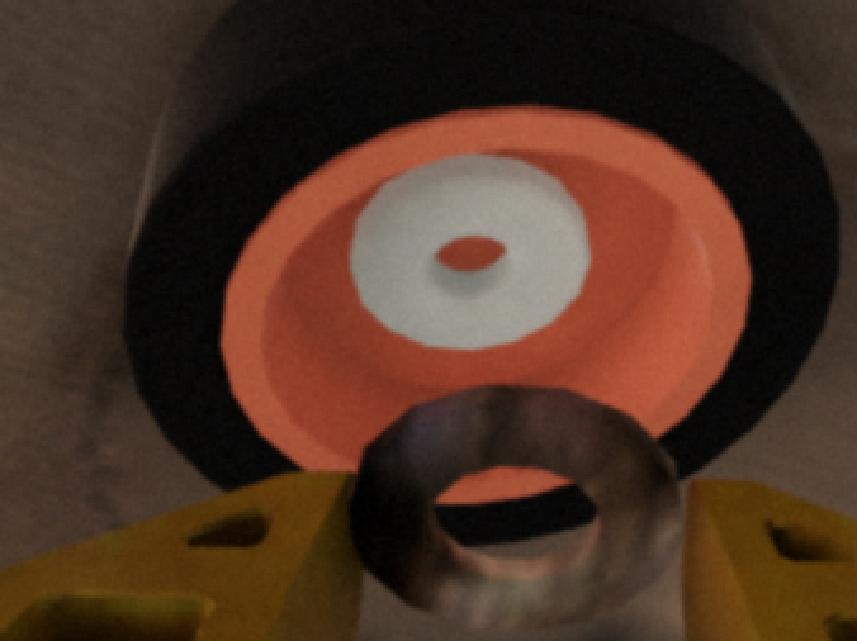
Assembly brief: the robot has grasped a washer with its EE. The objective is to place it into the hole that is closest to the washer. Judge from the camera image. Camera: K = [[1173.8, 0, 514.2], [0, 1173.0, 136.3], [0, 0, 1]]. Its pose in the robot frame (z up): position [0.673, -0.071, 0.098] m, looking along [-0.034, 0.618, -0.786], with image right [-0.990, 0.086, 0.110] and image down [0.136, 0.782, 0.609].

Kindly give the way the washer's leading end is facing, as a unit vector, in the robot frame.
[-0.12, 0.12, -0.99]

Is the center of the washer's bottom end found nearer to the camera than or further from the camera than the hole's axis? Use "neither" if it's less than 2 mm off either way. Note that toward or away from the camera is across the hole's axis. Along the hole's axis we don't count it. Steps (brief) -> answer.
Leading end at (515, 505), hole at (487, 335)
Gap along the axis ≈ 21.4 mm
Pushed straight in, it lands at (490, 309)
Its miss has a component of 25.4 px nearer to the camera
Scale that way ≈ 7.32 px/mm
Offset = 25.4 / 7.32 = 3.5 mm
Answer: nearer

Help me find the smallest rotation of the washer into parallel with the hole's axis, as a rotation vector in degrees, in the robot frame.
[-7, -7, 0]

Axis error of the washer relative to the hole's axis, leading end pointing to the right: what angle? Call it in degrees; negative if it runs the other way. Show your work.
Leading end at (515, 505)
10 mm back along its center line: (512, 615)
If it were straight, that would be at (530, 623)
The difference has a component of 17.2 px to the left
At about 13.87 px/mm, that's 17.2 / 13.87 = 1.2 mm
Its tail end leans asin(1.2 / 10) = 7° that way, so its leading end points to the right
Answer: +7

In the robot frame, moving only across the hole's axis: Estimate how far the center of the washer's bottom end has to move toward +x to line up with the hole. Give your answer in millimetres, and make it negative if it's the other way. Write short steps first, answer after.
Move to the right ≈ -0.5 mm, along [-1.00, 0.01, 0.00]
Move further from the camera ≈ 3.5 mm, along [0.01, 1.00, 0.00]
x: -0.5 × -1.0 + 3.5 × 0.01 = 0.5 mm
Answer: +0.5

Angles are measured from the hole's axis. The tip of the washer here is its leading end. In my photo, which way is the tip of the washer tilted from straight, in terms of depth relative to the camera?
Away from the camera

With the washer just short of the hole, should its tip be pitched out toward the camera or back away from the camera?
Out toward the camera

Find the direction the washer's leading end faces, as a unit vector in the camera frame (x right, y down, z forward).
[0.02, -0.53, 0.85]
